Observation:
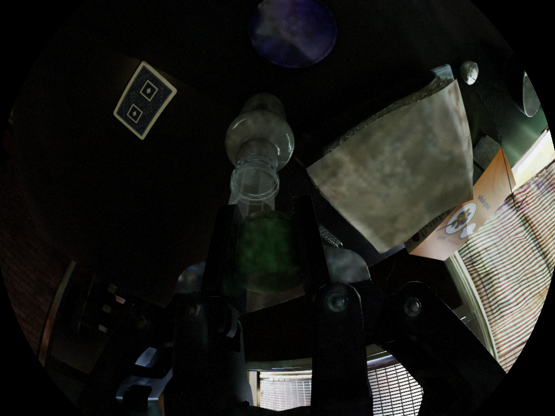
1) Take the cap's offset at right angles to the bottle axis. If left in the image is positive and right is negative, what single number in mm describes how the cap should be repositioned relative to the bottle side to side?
+7.5 mm

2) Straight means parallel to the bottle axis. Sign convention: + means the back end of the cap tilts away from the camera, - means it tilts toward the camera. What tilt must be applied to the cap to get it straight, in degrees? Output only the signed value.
-3

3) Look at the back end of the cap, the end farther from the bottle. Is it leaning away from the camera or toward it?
Away

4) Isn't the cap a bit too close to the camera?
No

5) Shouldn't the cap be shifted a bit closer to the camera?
Yes

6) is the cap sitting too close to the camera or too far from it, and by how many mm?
too far from the camera, 3.2 mm
